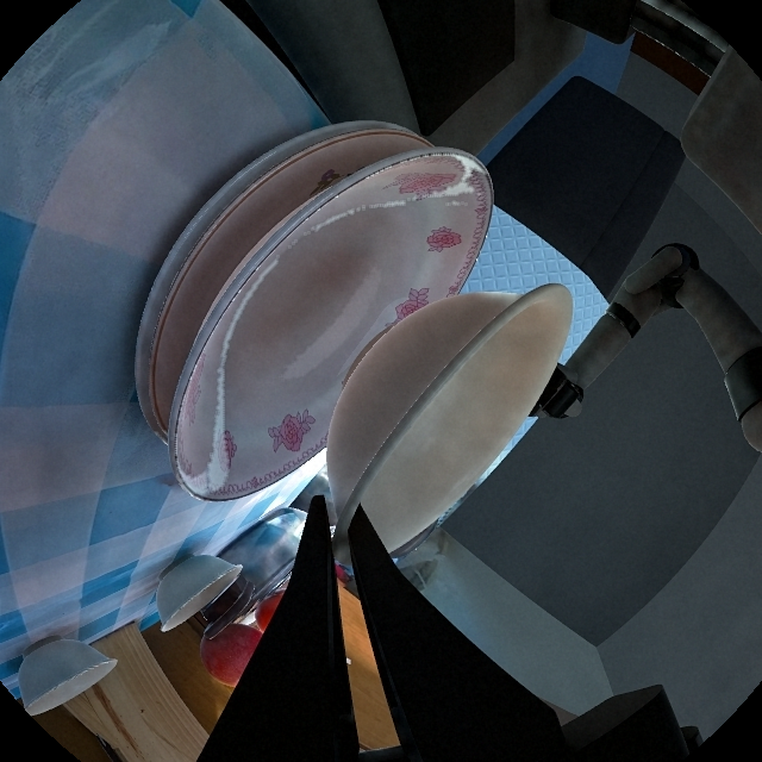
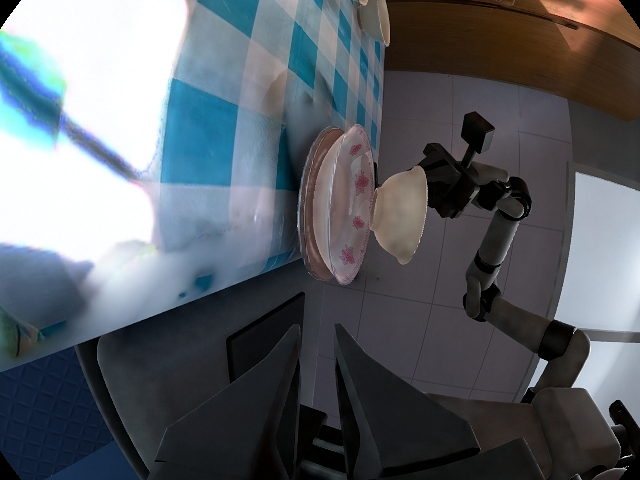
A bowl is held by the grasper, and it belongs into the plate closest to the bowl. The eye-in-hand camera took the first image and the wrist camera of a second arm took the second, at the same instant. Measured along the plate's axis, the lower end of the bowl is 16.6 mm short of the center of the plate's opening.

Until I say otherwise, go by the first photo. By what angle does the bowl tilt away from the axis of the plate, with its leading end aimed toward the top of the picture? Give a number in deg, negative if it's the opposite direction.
-1

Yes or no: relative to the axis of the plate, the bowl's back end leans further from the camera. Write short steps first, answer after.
If it were straight, the bowl would be seen about 78° from end-on
It's seen about 59° from end-on
Its back end leans 78 - 59 = 19° nearer to the camera, so its leading end points further from the camera
Answer: No

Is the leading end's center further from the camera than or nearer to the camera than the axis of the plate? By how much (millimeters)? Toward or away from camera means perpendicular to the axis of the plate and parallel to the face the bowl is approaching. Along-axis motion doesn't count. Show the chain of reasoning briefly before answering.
The first photo: leading end at (391, 374), plate at (362, 355)
The second photo: leading end at (373, 208), plate at (357, 204)
Let g be the gap along the axis, d the offset away from the first photo's camera, and s the offset downward in the first photo
s ≈ -1.9 mm
In the first photo it looks 12.9 mm out along the axis: 0.95 g + 0.3 d = 12.9
In the second photo it looks 18.4 mm out along the axis: 0.97 g - 0.25 d + 0.03 s = 18.4
Solving: g = 16.6 mm, d = -9.5 mm
Answer: 9.5 mm nearer

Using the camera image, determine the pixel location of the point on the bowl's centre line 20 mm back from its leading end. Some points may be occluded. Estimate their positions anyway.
(428, 404)

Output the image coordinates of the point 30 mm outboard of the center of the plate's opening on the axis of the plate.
(416, 401)

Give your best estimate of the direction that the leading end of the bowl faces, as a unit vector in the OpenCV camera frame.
[-0.65, -0.56, 0.52]

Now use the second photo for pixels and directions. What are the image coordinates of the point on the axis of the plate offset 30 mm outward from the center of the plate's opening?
(384, 207)

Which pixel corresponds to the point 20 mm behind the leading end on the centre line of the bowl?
(390, 211)

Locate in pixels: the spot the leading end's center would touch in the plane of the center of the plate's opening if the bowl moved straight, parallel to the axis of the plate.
(359, 207)

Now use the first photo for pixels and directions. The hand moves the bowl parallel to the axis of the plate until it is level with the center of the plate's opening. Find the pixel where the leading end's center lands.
(360, 347)

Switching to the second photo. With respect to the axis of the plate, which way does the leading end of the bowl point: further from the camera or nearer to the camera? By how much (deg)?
19 degrees nearer

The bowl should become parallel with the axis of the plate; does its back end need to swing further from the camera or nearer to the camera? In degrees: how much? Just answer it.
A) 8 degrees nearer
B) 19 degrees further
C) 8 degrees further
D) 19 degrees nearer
D
